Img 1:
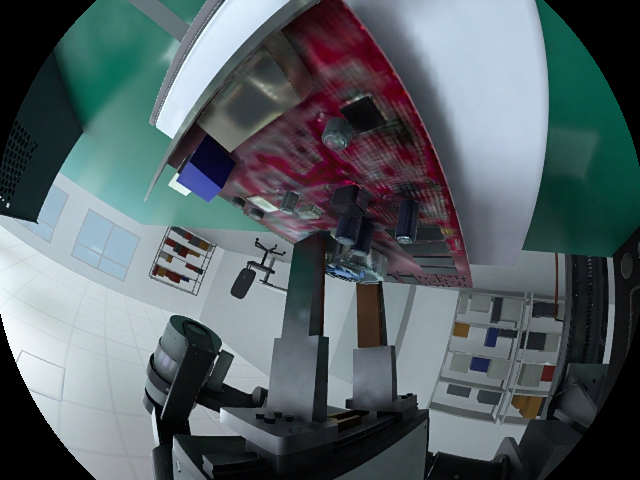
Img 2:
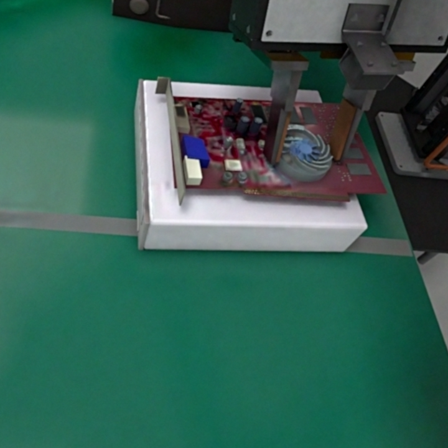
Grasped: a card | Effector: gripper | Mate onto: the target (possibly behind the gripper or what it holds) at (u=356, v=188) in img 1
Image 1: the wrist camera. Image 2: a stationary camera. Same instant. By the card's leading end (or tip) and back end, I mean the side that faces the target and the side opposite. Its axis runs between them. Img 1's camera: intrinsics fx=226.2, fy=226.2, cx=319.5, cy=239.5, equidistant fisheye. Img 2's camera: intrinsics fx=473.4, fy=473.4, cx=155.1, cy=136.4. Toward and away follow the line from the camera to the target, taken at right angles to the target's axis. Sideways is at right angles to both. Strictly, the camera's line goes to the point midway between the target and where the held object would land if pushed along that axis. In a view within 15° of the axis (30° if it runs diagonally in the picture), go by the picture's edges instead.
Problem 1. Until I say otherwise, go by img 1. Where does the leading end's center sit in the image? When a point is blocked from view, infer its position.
(347, 232)
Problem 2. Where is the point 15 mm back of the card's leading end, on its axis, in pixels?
(340, 262)
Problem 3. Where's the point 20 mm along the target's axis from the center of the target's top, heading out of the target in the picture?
(343, 230)
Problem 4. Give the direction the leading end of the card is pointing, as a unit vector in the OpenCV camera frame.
[0.27, -0.91, 0.31]
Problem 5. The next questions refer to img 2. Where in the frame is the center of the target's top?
(243, 146)
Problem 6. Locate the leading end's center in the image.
(267, 145)
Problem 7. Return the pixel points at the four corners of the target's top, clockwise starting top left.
(138, 78), (318, 89), (368, 227), (144, 222)
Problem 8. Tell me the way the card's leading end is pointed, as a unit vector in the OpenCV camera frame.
[-0.14, 0.66, 0.74]
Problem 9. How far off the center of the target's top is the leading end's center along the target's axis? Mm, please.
13.6 mm
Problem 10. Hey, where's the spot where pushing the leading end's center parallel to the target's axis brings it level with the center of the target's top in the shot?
(262, 155)
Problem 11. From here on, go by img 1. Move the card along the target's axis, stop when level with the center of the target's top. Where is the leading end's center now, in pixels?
(355, 207)
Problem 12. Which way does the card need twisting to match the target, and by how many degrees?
Clockwise, 3°
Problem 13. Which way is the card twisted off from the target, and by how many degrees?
Counterclockwise, 3°
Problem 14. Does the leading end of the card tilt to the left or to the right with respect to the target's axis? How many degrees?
left, 2°
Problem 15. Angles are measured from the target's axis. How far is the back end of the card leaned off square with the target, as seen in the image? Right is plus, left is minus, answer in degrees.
2°
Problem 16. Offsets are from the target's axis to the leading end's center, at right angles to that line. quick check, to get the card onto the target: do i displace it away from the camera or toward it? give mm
toward the camera, 16.8 mm
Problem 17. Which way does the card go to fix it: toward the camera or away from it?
Toward the camera, 16.8 mm.
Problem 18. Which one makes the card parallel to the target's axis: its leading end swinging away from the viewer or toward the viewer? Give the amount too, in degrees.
toward, 1°
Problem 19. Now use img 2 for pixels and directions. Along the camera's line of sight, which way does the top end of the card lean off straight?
Away from the camera
